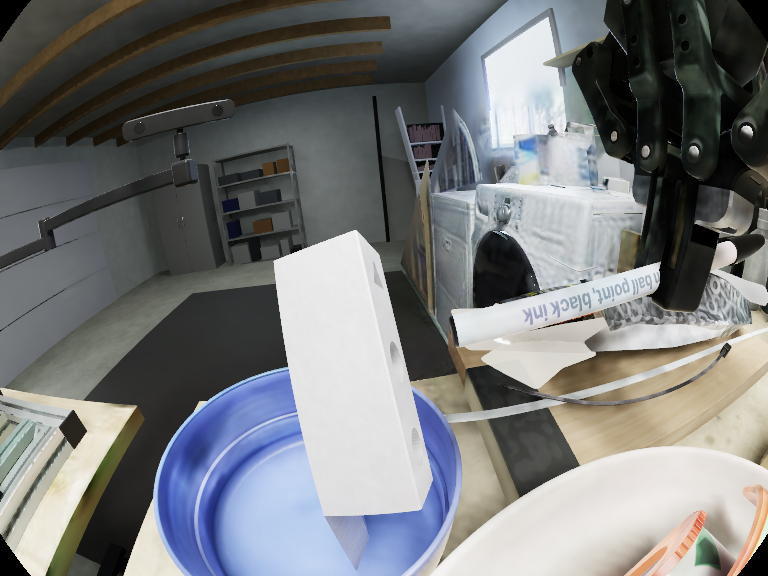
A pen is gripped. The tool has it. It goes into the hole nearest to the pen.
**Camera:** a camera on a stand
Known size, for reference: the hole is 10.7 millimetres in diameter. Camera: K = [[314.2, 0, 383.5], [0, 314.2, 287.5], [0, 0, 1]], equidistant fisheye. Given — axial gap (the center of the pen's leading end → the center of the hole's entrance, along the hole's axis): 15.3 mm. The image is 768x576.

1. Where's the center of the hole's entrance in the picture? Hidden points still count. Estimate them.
(397, 361)

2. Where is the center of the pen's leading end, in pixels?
(451, 332)

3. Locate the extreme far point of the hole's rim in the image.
(401, 359)

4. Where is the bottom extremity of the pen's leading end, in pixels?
(455, 348)

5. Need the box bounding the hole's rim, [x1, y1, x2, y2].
[390, 341, 403, 381]

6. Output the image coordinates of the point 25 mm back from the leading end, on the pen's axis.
(542, 310)

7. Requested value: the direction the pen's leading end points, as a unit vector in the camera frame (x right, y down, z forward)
[-0.97, 0.22, 0.12]

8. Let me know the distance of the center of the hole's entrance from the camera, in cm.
8.1 cm

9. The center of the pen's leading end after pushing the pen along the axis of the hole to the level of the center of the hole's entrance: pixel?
(395, 347)

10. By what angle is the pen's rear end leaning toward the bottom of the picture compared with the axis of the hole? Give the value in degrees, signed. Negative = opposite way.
3

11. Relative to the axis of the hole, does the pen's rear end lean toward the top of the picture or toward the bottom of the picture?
down

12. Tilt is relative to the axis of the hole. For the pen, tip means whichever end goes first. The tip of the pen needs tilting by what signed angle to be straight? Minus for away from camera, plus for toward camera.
-6°

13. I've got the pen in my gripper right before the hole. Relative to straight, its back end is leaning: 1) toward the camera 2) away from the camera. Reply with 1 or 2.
2

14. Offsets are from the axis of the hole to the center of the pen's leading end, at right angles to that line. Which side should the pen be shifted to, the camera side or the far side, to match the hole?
The camera side, 1.7 mm.

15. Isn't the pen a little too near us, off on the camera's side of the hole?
No

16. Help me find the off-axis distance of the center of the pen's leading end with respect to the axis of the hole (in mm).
4.0
